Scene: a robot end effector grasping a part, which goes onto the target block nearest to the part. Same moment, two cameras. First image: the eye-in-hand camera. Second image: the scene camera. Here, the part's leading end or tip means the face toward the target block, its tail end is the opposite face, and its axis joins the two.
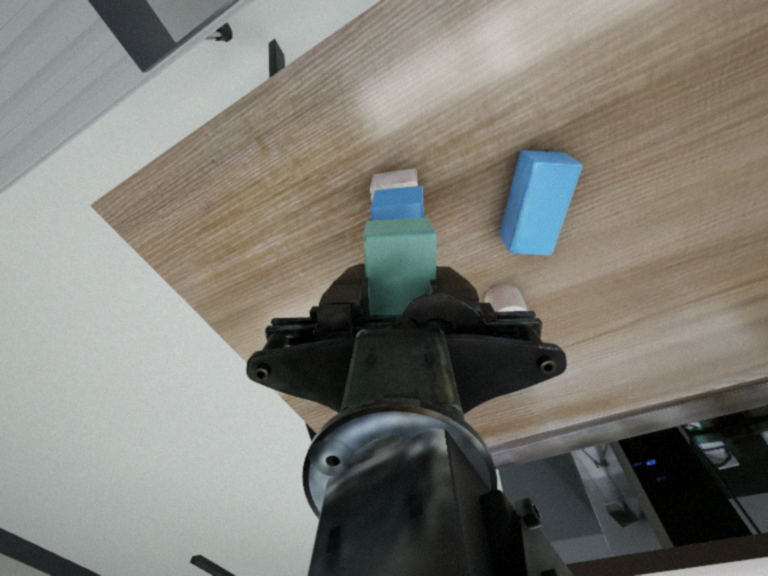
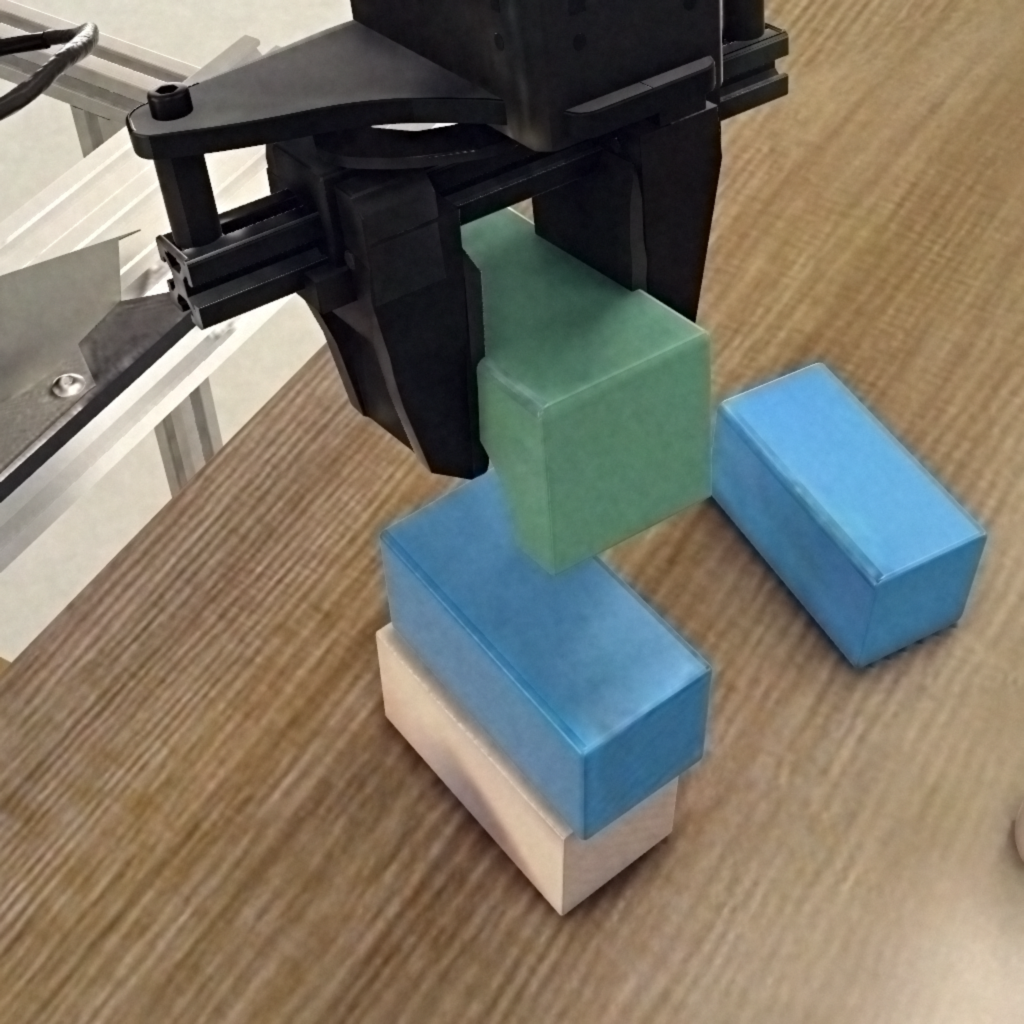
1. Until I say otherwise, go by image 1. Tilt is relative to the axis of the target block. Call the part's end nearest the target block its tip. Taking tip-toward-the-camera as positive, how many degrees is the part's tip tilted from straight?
-11 degrees

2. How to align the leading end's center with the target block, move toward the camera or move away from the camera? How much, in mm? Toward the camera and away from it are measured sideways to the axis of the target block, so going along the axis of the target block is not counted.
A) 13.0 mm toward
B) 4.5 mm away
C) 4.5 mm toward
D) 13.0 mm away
B

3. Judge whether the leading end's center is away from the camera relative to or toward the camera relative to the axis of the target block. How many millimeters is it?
Toward, 4.5 mm

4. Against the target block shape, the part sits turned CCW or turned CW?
CW

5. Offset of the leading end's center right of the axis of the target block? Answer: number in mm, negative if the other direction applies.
-0.2

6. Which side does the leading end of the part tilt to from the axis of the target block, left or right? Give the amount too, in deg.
Left, 1°

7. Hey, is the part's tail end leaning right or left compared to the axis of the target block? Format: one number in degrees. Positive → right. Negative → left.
1

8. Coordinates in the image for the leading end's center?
(399, 279)

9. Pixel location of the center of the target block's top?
(400, 254)

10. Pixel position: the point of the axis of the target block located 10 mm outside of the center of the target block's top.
(400, 263)

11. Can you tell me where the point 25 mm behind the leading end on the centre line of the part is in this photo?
(399, 299)

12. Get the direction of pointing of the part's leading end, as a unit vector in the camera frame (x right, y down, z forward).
[0.04, -0.38, 0.92]

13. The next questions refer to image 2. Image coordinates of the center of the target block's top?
(539, 595)

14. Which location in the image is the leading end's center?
(523, 446)

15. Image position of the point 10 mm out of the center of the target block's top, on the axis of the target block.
(539, 559)

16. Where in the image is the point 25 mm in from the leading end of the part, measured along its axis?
(507, 315)

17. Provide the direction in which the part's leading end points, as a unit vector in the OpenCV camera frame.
[0.10, 0.78, 0.62]

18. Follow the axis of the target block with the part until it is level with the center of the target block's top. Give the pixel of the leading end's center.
(525, 579)

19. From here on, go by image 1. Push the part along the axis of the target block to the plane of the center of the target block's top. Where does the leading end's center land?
(400, 248)

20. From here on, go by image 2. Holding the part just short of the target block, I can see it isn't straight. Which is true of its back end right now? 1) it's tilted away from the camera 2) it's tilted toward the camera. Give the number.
1

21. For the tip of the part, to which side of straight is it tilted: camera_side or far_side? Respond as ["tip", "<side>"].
["tip", "camera_side"]

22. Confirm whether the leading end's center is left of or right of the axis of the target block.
Left
